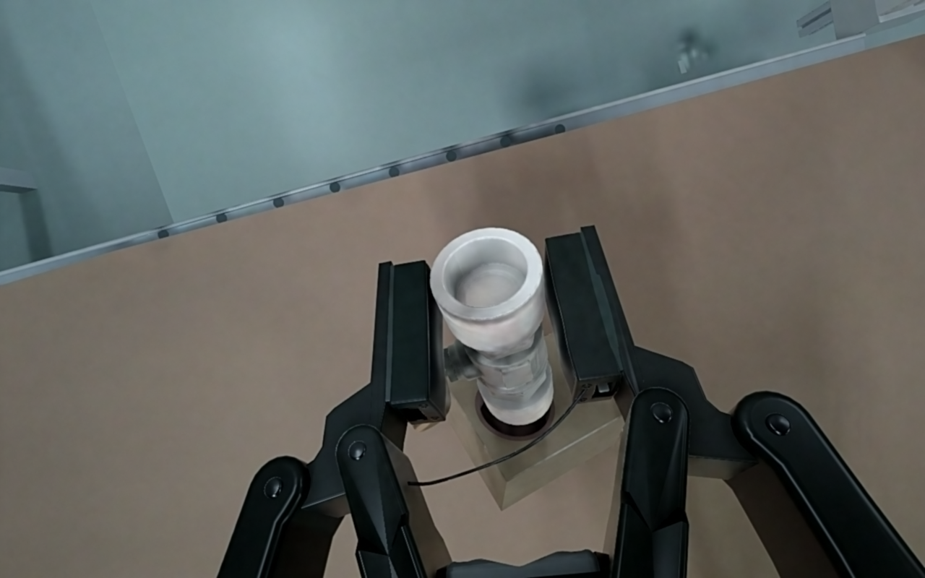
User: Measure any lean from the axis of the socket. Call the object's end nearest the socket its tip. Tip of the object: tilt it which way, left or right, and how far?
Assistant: 9° to the left

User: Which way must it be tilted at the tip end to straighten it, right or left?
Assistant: left

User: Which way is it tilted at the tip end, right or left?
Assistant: right

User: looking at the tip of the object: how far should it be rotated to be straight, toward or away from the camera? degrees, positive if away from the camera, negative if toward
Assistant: -17°

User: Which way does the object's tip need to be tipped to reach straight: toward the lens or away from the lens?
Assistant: Toward the lens, by 17°.

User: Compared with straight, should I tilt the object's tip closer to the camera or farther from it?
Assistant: Closer to the camera.
